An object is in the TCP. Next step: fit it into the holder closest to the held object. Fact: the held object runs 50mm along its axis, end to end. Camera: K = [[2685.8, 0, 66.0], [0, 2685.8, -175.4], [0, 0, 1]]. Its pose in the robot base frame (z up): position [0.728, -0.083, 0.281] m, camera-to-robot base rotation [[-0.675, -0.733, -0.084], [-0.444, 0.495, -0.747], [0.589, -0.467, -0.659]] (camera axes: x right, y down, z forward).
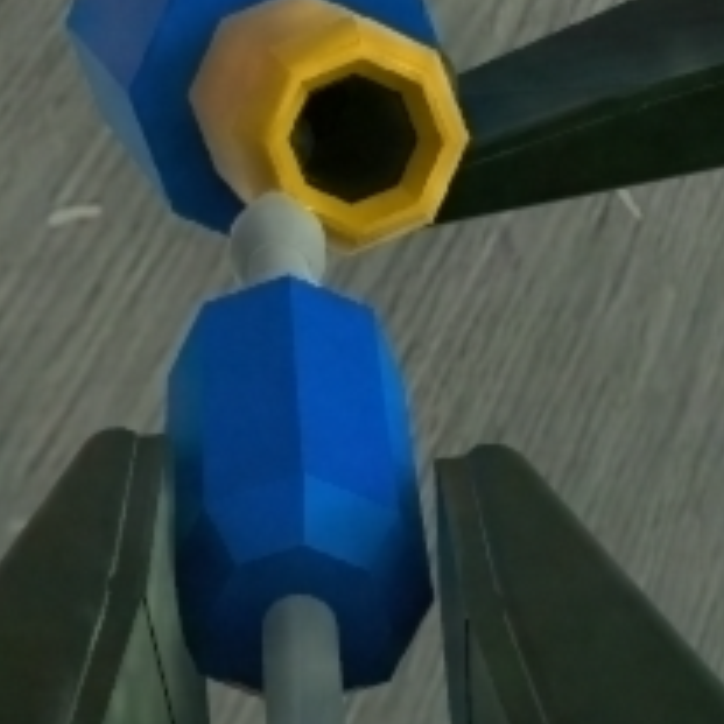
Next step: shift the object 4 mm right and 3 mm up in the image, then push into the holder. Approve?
No. Tilt the object's back end 7° right and 14° up in the image, pivoting on its leading end. Then make that move, and guide it straight in.
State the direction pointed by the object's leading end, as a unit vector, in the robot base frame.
[0.09, -0.88, -0.47]
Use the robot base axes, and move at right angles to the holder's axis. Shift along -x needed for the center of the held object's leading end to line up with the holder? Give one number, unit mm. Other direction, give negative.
1
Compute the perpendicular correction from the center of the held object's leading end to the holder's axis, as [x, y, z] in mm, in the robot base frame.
[-0.8, -3.4, 3.7]
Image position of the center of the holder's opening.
[359, 141]
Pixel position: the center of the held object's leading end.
[274, 205]
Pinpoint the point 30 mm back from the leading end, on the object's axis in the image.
[294, 548]
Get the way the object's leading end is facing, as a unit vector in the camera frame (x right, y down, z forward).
[0.05, -0.28, 0.96]
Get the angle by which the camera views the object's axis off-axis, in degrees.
25°
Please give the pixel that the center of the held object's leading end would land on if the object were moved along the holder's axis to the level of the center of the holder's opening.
[270, 200]
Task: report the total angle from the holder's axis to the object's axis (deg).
15°
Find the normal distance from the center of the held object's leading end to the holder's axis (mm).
5 mm
